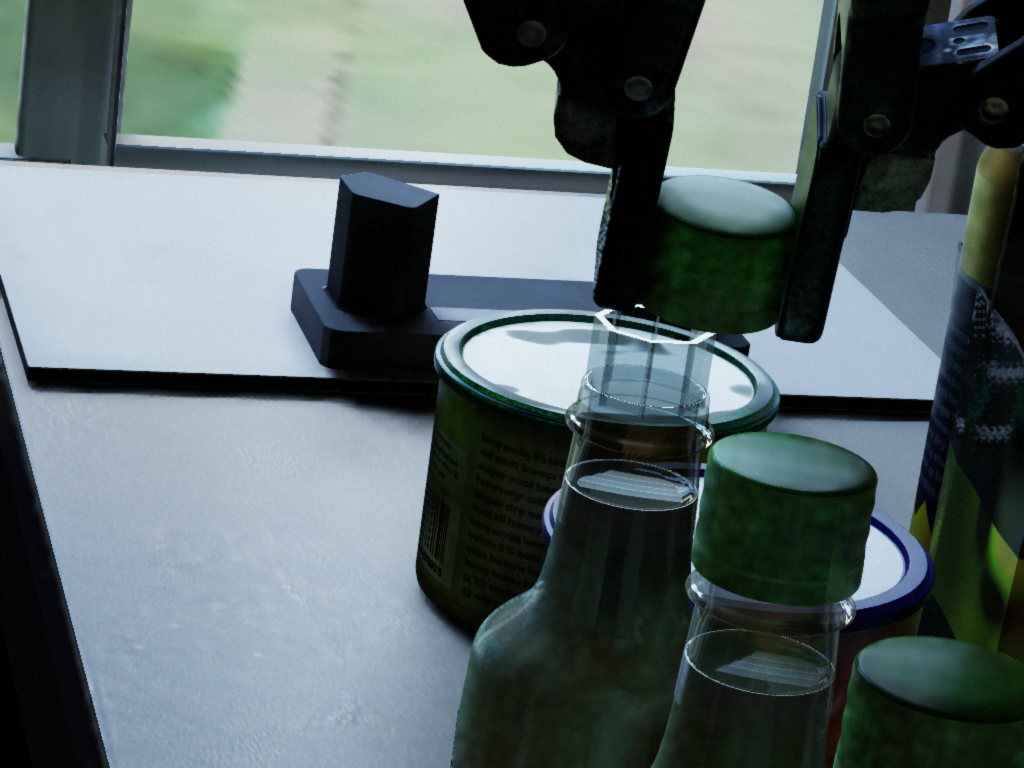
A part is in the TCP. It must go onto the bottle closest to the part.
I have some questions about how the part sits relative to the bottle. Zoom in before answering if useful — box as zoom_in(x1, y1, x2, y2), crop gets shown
zoom_in(500, 150, 820, 470)
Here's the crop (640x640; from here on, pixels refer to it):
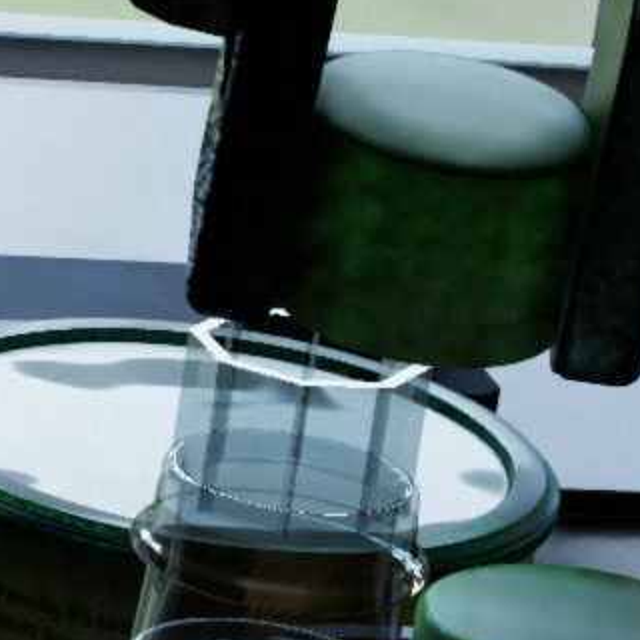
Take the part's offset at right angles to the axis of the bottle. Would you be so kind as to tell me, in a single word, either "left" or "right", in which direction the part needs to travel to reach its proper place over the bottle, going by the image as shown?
left
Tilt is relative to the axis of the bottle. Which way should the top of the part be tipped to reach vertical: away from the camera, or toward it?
away
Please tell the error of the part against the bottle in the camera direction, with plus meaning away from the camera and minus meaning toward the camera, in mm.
+3.2 mm
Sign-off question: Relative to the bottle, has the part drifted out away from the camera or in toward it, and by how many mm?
Out away from the camera, 3.2 mm
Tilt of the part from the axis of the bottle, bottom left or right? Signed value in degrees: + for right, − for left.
-2
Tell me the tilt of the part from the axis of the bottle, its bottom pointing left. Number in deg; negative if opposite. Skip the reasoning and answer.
2
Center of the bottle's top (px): (311, 347)
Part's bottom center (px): (414, 300)
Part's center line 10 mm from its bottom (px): (435, 193)
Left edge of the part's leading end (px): (264, 273)
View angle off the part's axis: 66°
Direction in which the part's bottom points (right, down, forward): [-0.15, 0.88, 0.45]
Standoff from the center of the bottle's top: 0.0045 m
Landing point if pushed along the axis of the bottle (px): (406, 350)
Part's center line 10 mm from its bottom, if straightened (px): (432, 188)
